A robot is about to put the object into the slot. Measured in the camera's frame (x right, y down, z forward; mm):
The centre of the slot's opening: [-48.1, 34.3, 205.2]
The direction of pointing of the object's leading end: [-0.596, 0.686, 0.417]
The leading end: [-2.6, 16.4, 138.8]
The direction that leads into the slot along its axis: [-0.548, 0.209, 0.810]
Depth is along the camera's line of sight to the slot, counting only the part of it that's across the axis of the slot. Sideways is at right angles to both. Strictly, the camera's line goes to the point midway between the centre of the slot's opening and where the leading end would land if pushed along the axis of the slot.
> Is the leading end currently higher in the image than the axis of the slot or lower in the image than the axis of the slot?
higher
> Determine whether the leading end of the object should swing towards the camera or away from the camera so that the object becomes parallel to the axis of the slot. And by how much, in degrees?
21 deg away
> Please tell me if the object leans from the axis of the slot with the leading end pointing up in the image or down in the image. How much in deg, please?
30 deg down
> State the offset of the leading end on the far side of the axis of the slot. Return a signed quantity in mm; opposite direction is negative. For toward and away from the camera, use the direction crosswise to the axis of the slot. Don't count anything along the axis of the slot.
1
